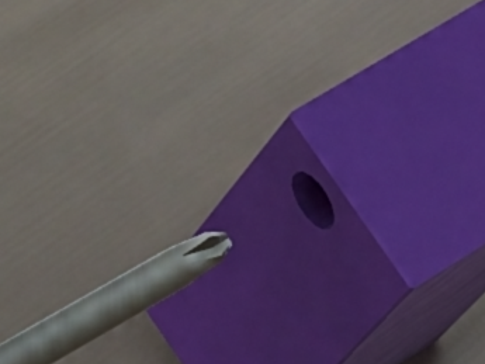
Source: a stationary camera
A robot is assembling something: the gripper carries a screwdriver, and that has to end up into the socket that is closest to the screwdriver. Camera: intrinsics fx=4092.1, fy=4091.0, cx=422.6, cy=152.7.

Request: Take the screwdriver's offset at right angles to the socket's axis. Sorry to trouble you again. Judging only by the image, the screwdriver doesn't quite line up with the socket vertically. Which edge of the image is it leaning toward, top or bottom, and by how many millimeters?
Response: Top, 1 mm

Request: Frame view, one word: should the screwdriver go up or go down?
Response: down

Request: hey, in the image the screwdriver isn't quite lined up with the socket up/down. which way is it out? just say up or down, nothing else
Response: up

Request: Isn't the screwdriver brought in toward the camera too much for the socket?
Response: Yes

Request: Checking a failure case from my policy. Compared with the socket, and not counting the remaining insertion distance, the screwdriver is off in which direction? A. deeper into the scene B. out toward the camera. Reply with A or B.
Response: B
